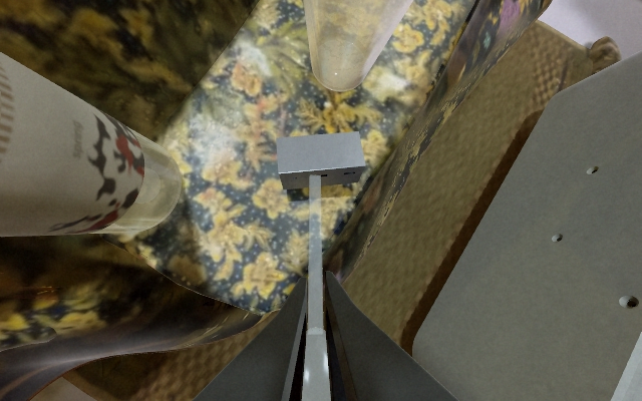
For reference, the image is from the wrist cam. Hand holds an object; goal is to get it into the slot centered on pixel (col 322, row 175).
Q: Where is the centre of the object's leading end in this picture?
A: (315, 175)
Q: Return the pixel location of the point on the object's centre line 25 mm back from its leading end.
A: (315, 212)
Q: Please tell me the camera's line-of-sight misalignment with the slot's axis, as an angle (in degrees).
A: 64.6
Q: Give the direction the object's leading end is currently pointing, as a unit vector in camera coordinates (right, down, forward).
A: [-0.02, -0.88, 0.48]
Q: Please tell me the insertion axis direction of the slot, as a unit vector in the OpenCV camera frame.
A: [-0.12, -0.93, 0.33]
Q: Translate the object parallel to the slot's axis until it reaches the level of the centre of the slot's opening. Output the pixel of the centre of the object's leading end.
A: (314, 171)
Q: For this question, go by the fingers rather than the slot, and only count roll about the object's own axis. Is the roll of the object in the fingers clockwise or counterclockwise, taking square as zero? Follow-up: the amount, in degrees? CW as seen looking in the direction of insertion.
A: Can't tell exactly from this view: somewhere between 19.0° clockwise and 22.0° counterclockwise. A closer look or another angle would help.
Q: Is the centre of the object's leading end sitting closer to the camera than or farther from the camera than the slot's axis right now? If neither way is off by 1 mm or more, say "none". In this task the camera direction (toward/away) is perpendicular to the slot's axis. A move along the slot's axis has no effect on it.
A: Closer
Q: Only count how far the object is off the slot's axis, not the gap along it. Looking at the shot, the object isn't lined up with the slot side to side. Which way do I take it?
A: Right
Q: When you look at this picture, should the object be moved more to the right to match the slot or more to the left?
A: right
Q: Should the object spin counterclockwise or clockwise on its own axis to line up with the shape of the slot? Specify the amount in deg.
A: Unclear from this view: probably between 23.0° clockwise and 18.0° counterclockwise. A closer look or another angle would help.
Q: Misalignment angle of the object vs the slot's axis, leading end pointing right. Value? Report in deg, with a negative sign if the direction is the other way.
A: +5.5
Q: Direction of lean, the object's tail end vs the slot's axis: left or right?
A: Left
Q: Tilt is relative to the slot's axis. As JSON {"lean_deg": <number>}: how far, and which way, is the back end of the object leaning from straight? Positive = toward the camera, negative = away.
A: {"lean_deg": 9.2}
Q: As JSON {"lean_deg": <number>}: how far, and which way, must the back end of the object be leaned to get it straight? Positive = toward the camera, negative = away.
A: {"lean_deg": -9.2}
